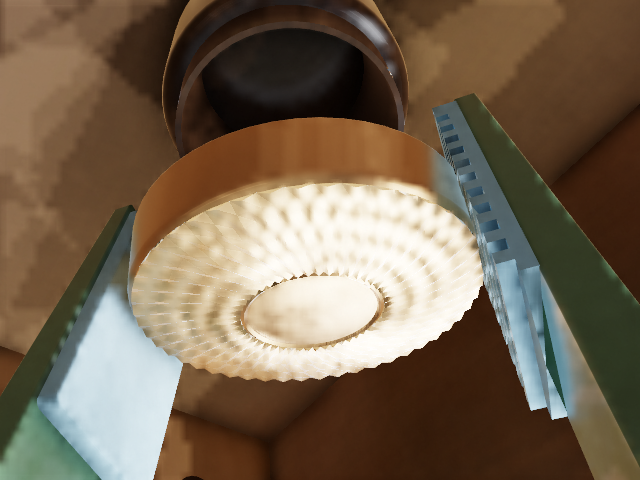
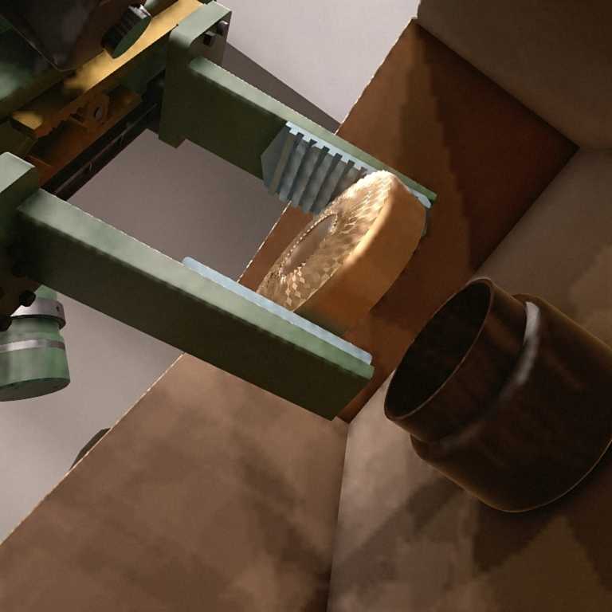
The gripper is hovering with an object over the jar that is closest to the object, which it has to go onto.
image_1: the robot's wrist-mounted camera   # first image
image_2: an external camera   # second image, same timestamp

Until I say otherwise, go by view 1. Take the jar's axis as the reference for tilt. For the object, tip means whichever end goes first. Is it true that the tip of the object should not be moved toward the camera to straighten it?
Yes
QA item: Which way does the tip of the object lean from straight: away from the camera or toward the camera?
The tip leans 15° toward the camera.
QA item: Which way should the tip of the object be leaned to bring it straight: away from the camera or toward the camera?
The tip should be leaned 15° away from the camera.
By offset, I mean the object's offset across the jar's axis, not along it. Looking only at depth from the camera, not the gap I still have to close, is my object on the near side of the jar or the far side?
It's on the far side.
